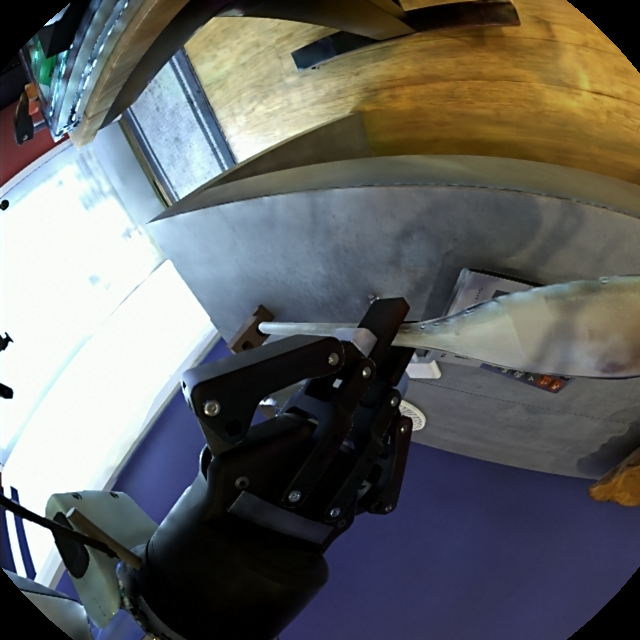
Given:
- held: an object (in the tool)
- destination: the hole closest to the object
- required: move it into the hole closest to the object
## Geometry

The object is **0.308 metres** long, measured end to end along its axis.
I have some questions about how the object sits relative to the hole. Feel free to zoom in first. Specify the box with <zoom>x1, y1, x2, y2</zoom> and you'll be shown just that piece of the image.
<zoom>210, 280, 310, 380</zoom>
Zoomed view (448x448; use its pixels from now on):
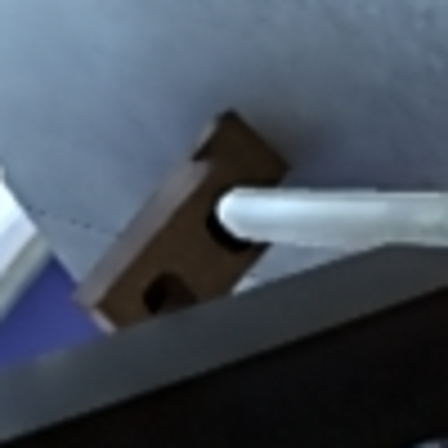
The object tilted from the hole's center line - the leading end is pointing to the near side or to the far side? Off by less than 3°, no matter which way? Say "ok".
Near side
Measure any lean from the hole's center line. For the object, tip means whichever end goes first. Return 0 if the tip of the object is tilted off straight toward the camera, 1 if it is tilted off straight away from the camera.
0
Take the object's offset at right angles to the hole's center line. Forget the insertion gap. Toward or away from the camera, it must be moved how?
Away from the camera
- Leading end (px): (239, 214)
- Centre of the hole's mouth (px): (233, 226)
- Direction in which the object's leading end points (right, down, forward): [-0.57, 0.02, 0.82]
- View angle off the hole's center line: 17°
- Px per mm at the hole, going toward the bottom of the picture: 4.1
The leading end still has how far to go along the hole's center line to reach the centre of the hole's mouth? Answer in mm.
Can't tell exactly at this size: about 0 to 30 mm. A closer look would settle it.
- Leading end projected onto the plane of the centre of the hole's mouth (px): (212, 215)
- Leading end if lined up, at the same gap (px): (260, 225)
